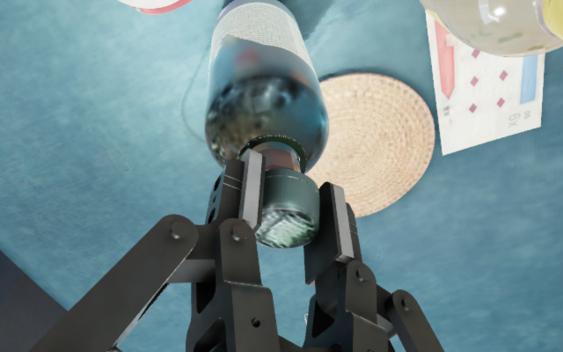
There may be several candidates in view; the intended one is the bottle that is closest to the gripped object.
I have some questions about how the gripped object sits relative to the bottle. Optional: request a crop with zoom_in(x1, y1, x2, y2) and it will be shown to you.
zoom_in(230, 130, 350, 250)
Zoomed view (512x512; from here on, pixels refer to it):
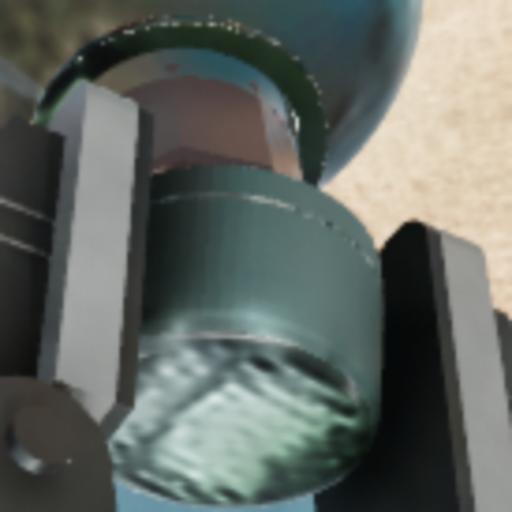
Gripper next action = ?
Swing the gripped object's rear end 9.6° right and 12.3° to the near side, pivoting on its leading end. Move the gripped object 3.2 mm left and 3.1 mm to the far side. Then slide it straight on.
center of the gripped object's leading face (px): [227, 266]
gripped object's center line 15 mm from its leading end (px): [217, 396]
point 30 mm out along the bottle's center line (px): [217, 459]
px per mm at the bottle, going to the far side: 8.1
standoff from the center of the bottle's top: 7.6 mm
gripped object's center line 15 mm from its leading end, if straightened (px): [242, 370]
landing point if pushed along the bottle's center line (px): [221, 218]
